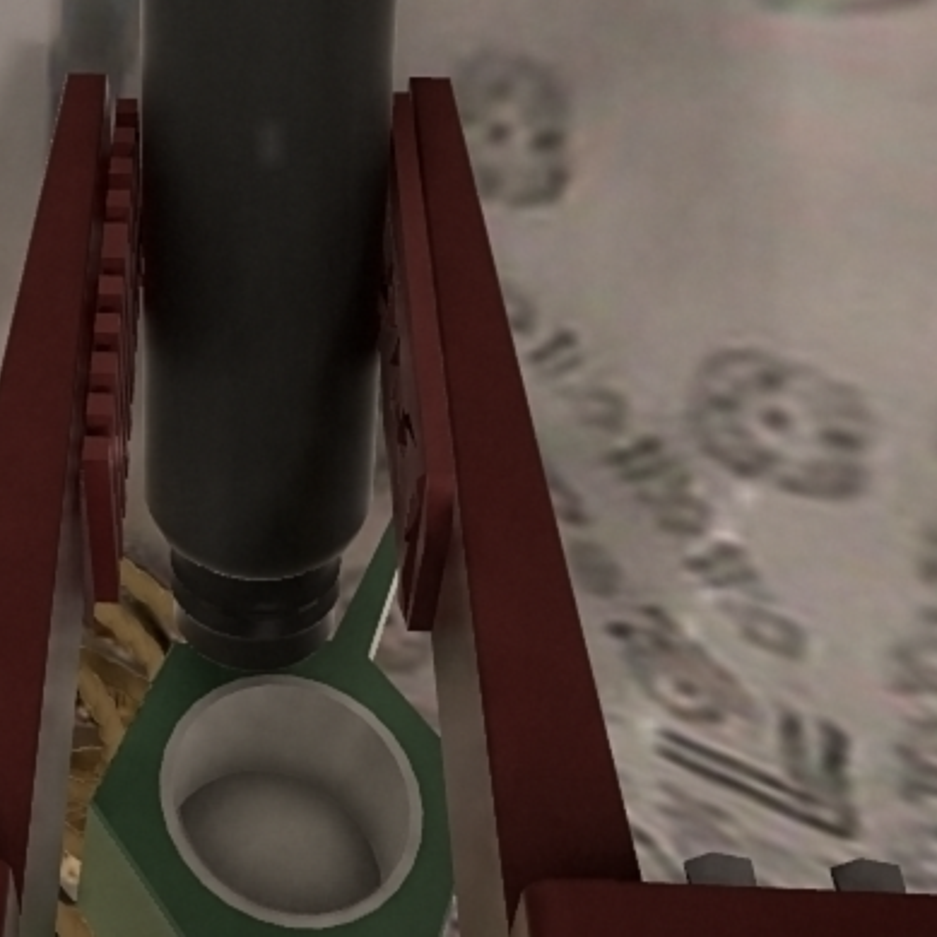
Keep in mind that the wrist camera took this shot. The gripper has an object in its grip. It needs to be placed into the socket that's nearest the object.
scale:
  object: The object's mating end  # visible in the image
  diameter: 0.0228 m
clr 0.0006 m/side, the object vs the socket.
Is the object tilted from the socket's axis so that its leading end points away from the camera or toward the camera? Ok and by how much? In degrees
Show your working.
Leading end at (253, 618)
50 mm back along its center line: (260, 184)
If it were straight, that would be at (326, 259)
The difference has a component of 70.9 px away from the camera
At about 7.03 px/mm, that's 70.9 / 7.03 = 10.1 mm
Its tail end leans asin(10.1 / 50) = 12° that way, so its leading end points toward the camera
Answer: 12° toward
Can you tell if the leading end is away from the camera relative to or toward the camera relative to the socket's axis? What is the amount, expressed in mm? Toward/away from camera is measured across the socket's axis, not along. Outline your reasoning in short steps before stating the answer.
Leading end at (253, 618), socket at (290, 792)
Gap along the axis ≈ 8.1 mm
Pushed straight in, it lands at (243, 665)
Its miss has a component of 108.2 px away from the camera
Scale that way ≈ 8.65 px/mm
Offset = 108.2 / 8.65 = 12.5 mm
Answer: 12.5 mm away
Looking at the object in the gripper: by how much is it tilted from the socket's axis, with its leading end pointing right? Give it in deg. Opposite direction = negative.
9
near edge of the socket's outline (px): (267, 909)
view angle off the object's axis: 50°
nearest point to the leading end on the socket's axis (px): (302, 745)
